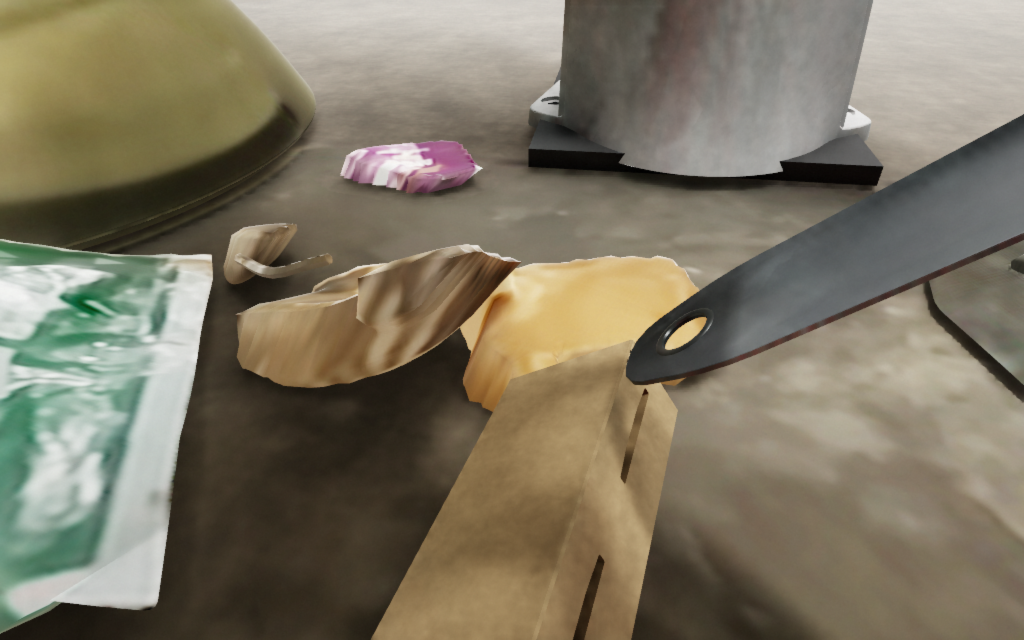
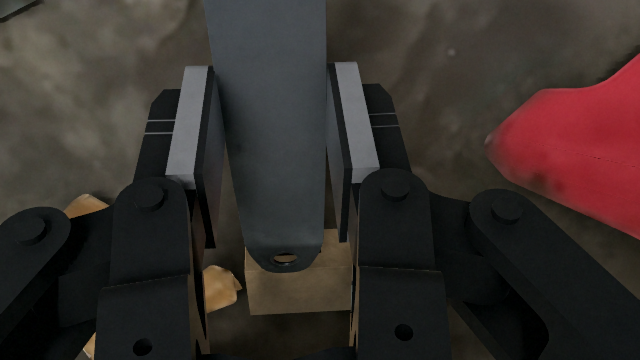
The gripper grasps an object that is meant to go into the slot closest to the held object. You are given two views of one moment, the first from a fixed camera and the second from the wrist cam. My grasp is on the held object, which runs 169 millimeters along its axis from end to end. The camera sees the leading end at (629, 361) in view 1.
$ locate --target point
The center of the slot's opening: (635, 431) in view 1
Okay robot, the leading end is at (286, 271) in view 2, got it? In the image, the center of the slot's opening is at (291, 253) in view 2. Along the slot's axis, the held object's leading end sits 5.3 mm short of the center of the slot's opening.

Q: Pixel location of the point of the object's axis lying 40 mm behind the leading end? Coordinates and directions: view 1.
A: (879, 240)

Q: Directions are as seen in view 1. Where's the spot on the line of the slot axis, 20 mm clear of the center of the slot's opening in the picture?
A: (747, 404)

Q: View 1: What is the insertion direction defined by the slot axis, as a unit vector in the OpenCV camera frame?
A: [-0.77, 0.31, 0.56]

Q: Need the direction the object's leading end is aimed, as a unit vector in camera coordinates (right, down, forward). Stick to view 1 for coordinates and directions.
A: [-0.68, 0.42, 0.59]

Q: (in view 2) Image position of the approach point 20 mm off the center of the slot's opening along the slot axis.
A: (290, 218)

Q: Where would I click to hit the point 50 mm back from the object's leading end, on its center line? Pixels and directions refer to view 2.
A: (280, 193)

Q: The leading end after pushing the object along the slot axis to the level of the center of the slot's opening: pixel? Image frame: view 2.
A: (286, 280)

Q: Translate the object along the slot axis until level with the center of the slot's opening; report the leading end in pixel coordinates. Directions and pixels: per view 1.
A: (602, 369)

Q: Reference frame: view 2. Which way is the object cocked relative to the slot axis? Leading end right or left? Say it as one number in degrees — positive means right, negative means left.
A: 1

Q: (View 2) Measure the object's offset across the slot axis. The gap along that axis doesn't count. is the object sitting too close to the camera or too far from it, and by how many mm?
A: too close to the camera, 12.4 mm

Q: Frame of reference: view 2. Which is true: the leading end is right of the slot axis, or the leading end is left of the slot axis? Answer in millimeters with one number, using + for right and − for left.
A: -2.2

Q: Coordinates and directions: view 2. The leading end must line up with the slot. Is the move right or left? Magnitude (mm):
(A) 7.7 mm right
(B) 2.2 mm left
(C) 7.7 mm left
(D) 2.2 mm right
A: D

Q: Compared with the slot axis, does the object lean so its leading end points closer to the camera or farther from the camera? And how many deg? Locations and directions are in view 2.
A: farther, 9 deg

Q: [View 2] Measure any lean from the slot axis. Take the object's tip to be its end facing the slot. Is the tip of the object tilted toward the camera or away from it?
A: away

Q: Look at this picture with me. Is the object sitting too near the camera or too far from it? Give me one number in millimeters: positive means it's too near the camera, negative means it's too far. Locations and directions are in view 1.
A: +5.3 mm
